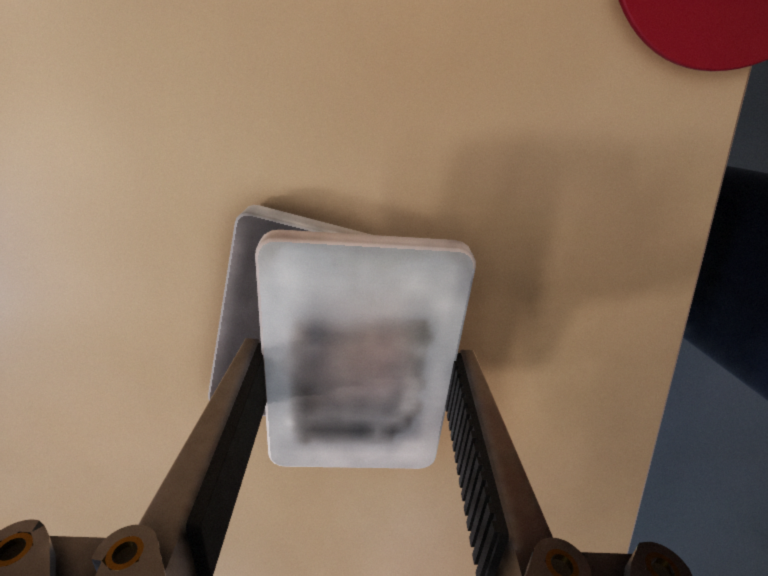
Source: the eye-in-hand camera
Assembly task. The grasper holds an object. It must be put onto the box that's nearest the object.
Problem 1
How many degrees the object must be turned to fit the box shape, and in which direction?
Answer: 11° clockwise
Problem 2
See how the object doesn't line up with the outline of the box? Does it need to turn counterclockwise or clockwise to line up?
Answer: clockwise
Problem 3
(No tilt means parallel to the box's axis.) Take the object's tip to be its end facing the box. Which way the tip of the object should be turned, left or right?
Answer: It should be turned to the right.
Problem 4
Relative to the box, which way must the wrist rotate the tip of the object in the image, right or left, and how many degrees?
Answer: Right, 2 degrees
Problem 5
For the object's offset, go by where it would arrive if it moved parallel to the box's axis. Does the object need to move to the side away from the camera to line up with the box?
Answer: Yes
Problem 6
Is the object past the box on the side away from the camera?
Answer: No
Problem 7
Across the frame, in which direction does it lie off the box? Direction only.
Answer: right
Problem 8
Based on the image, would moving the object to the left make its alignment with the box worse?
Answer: No
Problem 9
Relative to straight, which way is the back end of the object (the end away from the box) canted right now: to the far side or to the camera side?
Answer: Far side
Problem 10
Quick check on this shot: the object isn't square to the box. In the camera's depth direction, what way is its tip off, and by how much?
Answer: Toward the camera, 6°
